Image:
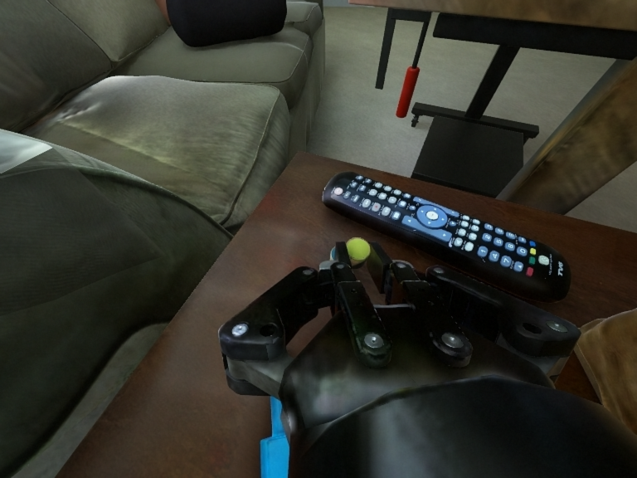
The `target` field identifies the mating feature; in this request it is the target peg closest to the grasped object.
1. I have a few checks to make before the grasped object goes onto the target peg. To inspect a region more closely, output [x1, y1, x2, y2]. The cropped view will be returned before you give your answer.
[310, 220, 410, 320]
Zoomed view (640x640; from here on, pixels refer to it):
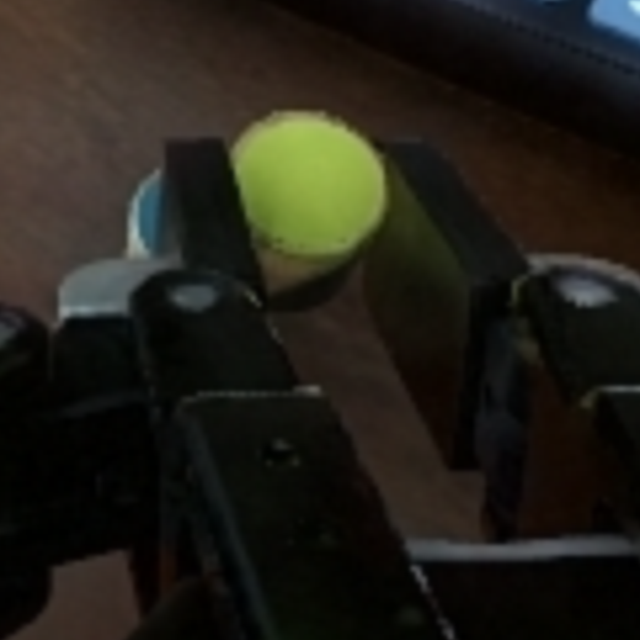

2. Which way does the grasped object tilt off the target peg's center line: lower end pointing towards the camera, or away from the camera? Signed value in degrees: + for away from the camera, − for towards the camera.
8

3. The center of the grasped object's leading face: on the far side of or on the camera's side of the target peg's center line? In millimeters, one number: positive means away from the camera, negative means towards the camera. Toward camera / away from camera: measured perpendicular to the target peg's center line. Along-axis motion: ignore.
-3.6

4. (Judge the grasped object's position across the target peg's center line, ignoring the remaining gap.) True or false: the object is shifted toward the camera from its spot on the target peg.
True

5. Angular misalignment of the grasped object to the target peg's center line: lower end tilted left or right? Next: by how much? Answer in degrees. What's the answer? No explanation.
3° left

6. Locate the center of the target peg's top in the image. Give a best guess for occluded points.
[202, 213]

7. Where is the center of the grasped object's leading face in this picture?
[281, 244]

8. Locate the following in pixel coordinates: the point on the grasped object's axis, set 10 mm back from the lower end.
[294, 213]

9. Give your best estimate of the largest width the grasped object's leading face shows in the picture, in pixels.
152

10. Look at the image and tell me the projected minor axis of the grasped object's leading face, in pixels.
135

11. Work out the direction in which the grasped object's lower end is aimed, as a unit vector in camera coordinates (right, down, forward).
[-0.02, 0.45, 0.89]

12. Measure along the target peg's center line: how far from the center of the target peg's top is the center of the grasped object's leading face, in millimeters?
2.5 mm

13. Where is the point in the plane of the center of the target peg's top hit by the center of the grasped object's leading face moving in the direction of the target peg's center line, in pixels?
[279, 254]

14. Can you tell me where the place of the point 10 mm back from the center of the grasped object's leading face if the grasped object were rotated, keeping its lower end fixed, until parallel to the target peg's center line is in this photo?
[292, 202]
